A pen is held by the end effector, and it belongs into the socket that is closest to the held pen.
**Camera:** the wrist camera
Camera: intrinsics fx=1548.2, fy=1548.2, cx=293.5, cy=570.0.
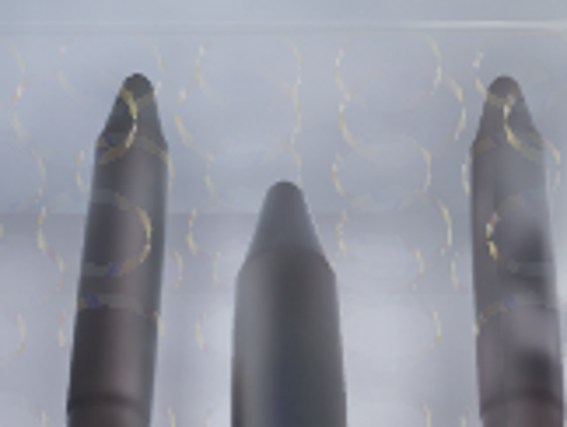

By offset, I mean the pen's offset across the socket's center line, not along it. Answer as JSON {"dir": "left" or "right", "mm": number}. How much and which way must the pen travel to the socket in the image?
{"dir": "left", "mm": 5}
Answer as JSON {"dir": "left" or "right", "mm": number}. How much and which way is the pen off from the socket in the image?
{"dir": "right", "mm": 5}
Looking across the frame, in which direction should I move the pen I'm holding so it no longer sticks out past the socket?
To the left.
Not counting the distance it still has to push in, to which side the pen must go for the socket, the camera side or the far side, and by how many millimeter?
To the camera side, 1 mm.
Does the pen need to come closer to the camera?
Yes.
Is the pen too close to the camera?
No.
